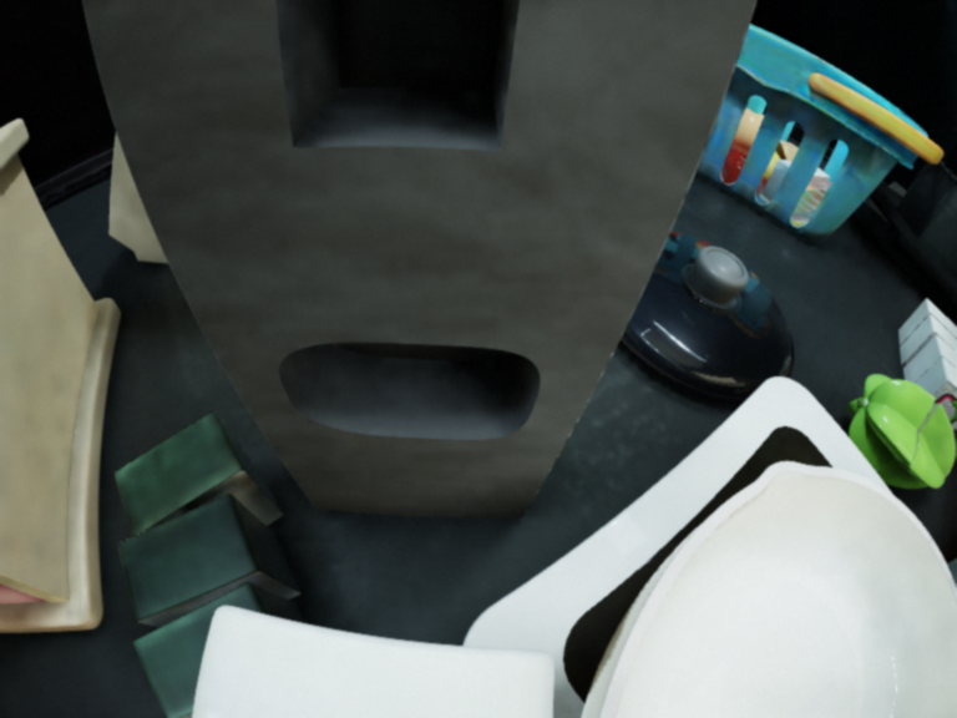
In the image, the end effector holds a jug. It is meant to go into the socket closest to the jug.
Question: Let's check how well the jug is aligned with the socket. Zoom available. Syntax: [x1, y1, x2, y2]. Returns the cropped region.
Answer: [0, 138, 580, 718]
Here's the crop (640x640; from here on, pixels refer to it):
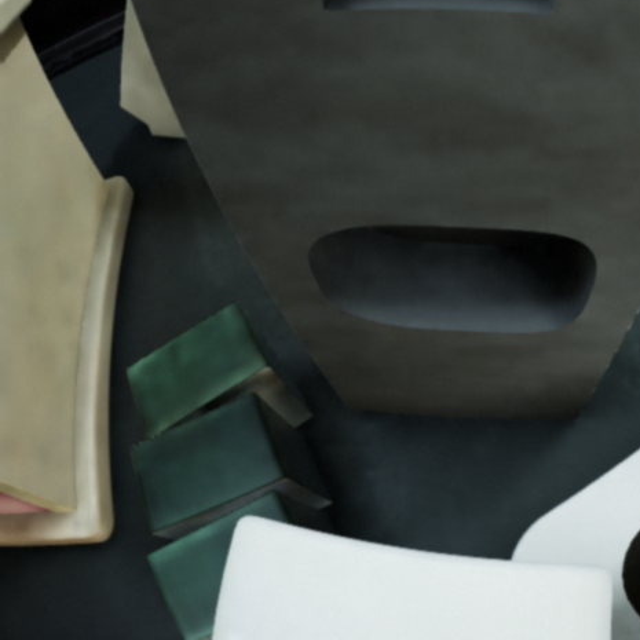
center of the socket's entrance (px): (449, 286)
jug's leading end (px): (421, 553)
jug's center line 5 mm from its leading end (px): (417, 593)
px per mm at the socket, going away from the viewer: 3.3
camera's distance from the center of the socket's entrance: 7.9 cm
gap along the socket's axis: 40.8 mm
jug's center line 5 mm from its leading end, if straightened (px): (420, 593)
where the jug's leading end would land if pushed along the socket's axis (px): (444, 265)

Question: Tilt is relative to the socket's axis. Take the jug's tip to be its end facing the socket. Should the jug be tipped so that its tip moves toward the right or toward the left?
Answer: Its tip should move toward the left.

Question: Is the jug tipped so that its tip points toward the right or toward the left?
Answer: Its tip points toward the right.

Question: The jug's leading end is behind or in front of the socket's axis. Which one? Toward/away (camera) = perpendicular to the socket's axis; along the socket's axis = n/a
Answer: in front

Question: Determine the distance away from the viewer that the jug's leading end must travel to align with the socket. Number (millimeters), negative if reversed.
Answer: 5.9
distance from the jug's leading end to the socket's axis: 6.0 mm
